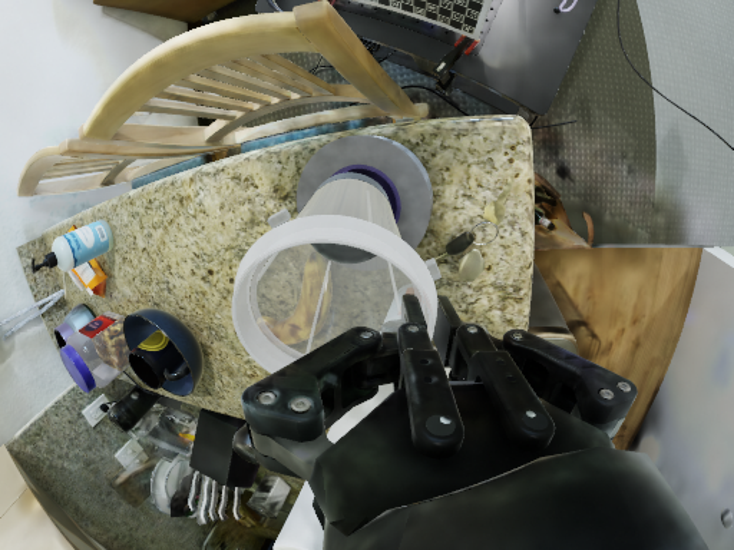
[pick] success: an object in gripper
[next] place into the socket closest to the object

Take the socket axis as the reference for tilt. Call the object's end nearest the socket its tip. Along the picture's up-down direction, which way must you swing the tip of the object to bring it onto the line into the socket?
Downward
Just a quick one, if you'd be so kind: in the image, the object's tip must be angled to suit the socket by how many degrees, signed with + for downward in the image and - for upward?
+8°
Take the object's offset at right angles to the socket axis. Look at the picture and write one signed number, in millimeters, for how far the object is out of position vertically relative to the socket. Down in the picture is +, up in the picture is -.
-3 mm
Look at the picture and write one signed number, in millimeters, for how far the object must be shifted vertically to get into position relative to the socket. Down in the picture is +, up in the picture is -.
+3 mm
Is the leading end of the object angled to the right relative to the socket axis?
No
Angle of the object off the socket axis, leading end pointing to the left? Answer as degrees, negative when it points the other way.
14
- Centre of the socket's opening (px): [359, 205]
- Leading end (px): [350, 210]
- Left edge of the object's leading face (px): [311, 211]
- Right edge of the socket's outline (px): [396, 208]
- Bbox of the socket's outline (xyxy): [324, 168, 396, 241]
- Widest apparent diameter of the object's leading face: 79 px
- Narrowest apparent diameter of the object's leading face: 73 px
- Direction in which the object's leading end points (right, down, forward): [0.01, -0.53, 0.85]
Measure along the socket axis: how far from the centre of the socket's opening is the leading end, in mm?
Can't tell exactly from this far: probably 15 to 49 mm. A closer look would help.
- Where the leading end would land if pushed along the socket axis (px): [361, 202]
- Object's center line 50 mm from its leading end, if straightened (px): [330, 224]
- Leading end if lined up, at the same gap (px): [348, 213]
